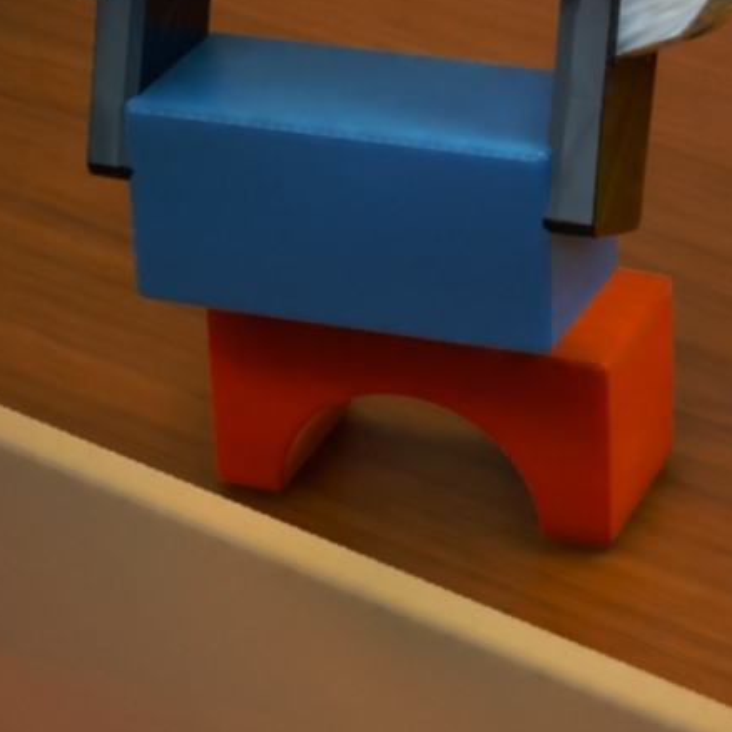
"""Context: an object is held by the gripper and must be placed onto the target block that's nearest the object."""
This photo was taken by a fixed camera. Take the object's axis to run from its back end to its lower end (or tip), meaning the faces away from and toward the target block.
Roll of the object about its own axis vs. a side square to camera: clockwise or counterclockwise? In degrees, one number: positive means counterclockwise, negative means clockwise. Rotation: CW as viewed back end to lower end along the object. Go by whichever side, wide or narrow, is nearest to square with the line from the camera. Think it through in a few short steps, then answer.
Across its lower end, its midline runs from [176, 258] to [585, 314]
Square to the camera, that would run from [156, 296] to [598, 275]
So it's rolled about 23° clockwise
Answer: -23
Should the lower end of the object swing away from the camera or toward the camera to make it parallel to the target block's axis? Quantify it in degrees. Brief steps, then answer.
If it were straight, the object would be seen about 63° from end-on
It's seen about 65° from end-on
Its back end leans 65 - 63 = 2° away from the camera, so its lower end points toward the camera
Answer: Away, 2°
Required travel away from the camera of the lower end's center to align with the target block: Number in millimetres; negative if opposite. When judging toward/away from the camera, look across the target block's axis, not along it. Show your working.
Lower end at [377, 285], target block at [440, 287]
Gap along the axis ≈ 10.3 mm
Pushed straight on, it lands at [379, 353]
Its miss has a component of 63.3 px toward the camera
Scale that way ≈ 3.35 px/mm
Offset = 63.3 / 3.35 = 18.9 mm
Answer: 18.9
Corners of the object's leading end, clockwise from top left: [132, 300], [218, 218], [620, 271], [549, 359]
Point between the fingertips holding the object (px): [357, 239]
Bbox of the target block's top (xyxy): [203, 215, 674, 366]
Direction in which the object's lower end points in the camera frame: [0.03, 0.90, 0.44]
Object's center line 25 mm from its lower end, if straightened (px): [371, 118]
